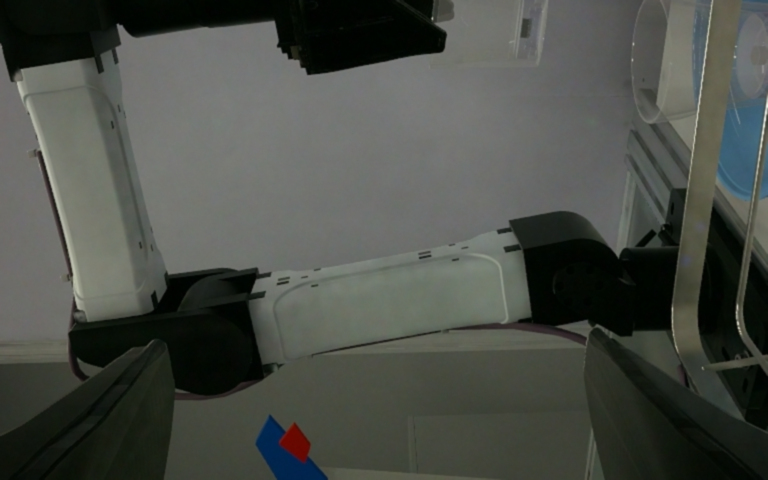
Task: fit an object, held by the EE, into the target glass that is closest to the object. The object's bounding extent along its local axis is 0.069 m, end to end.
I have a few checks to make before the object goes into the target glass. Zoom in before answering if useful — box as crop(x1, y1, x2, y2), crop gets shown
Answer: crop(350, 0, 710, 360)
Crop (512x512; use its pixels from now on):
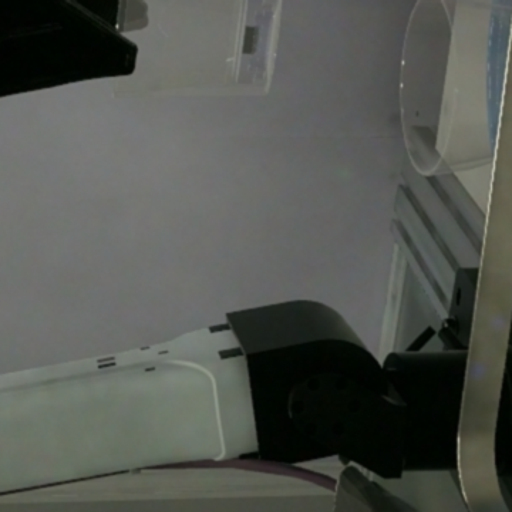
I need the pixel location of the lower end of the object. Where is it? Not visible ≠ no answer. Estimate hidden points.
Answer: [274, 42]
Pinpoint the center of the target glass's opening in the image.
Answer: [426, 83]
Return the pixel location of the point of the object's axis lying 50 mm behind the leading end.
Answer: [162, 31]
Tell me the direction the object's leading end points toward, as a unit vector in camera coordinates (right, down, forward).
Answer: [0.99, 0.12, -0.09]
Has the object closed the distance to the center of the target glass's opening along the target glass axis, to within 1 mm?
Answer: No
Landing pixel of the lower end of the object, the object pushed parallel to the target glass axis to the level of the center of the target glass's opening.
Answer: [427, 37]
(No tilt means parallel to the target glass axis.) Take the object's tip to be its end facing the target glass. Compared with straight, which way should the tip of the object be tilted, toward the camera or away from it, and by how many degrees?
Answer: Away from the camera, 7°
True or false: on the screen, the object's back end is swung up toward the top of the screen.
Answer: True
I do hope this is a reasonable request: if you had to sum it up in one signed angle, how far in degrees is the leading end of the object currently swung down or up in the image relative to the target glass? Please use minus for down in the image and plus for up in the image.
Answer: -7°
